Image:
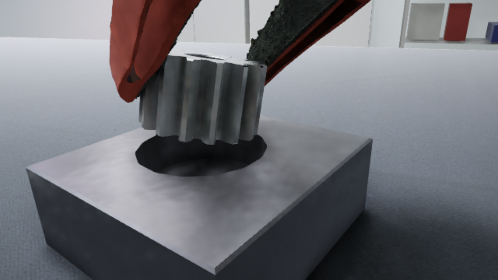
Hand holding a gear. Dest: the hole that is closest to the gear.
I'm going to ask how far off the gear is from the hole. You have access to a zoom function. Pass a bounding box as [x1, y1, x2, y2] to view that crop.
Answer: [90, 0, 320, 230]
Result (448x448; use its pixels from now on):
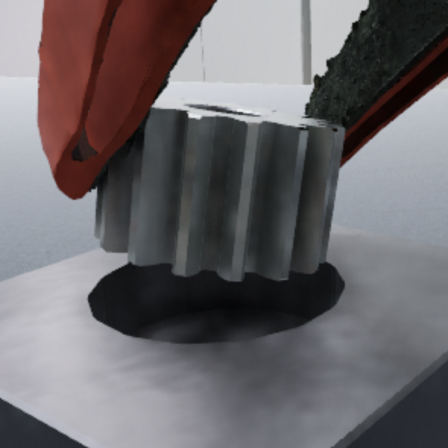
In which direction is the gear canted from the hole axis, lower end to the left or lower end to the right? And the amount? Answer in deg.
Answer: 10° left
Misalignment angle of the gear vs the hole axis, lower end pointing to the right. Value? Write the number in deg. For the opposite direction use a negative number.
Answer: -10
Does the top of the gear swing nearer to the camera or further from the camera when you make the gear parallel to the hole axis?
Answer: nearer
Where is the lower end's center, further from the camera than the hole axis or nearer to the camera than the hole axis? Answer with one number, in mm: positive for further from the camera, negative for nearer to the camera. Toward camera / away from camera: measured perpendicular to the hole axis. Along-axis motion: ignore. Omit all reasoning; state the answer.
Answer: 4.9
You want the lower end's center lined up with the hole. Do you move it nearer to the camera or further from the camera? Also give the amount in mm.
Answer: 4.9 mm nearer
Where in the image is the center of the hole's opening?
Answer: (218, 285)
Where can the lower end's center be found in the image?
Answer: (212, 246)
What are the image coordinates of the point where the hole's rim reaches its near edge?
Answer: (222, 343)
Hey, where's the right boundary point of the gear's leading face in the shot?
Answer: (323, 257)
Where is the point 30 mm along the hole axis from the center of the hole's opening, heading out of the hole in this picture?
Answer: (206, 121)
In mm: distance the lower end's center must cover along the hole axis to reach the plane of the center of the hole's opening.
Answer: 5.9 mm
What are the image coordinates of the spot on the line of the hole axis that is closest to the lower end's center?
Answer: (216, 255)
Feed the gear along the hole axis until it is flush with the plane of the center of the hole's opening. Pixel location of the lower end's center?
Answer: (214, 275)
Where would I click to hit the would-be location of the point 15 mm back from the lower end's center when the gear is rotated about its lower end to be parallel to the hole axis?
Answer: (207, 168)
